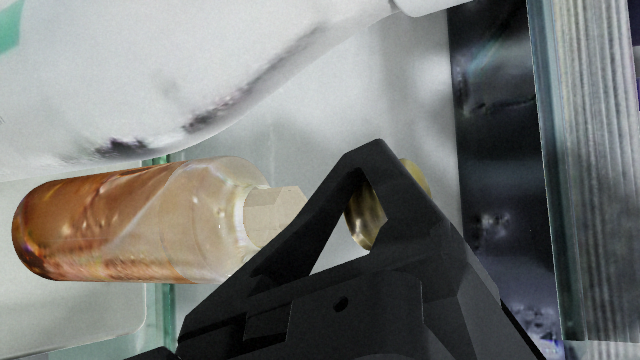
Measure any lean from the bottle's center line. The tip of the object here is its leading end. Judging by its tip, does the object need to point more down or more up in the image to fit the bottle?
up

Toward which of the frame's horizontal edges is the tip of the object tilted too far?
Toward the bottom edge

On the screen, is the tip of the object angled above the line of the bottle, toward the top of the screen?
No
